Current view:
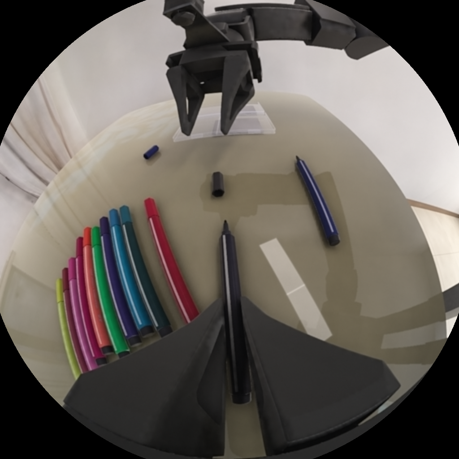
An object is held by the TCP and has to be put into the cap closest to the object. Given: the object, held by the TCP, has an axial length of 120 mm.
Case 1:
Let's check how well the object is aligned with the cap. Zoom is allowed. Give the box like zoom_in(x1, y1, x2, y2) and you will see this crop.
zoom_in(170, 180, 280, 290)
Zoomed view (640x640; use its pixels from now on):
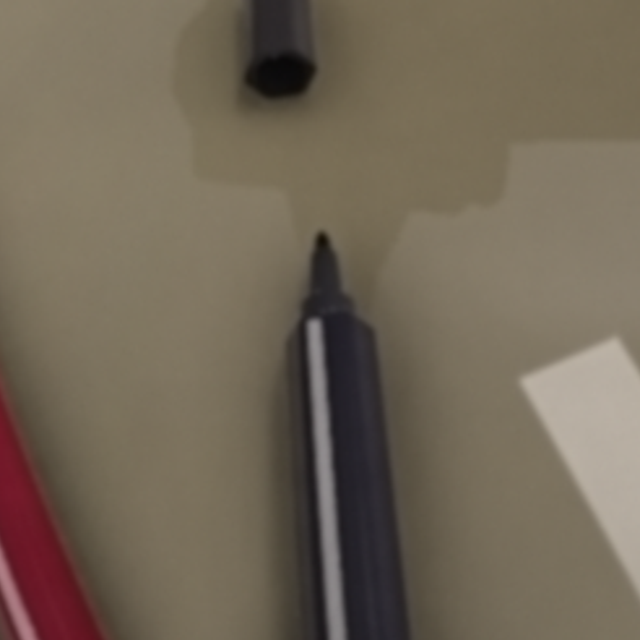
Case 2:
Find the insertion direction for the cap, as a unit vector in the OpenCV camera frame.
[-0.08, -0.82, 0.57]
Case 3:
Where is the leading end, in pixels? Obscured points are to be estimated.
(321, 230)
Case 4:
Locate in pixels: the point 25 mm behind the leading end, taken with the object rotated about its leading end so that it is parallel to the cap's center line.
(336, 398)
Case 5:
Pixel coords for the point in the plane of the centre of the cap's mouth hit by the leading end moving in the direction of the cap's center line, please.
(307, 70)
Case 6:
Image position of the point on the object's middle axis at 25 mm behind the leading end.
(334, 386)
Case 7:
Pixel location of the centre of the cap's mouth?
(280, 75)
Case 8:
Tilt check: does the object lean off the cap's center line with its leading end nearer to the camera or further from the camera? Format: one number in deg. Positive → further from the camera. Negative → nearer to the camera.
6.3
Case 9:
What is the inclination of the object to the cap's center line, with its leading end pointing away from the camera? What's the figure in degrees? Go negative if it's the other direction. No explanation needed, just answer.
6.3
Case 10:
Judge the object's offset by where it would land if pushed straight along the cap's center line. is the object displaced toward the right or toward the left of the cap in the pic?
toward the right
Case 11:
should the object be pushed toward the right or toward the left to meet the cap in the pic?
toward the left
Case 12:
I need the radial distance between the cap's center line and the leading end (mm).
4.2
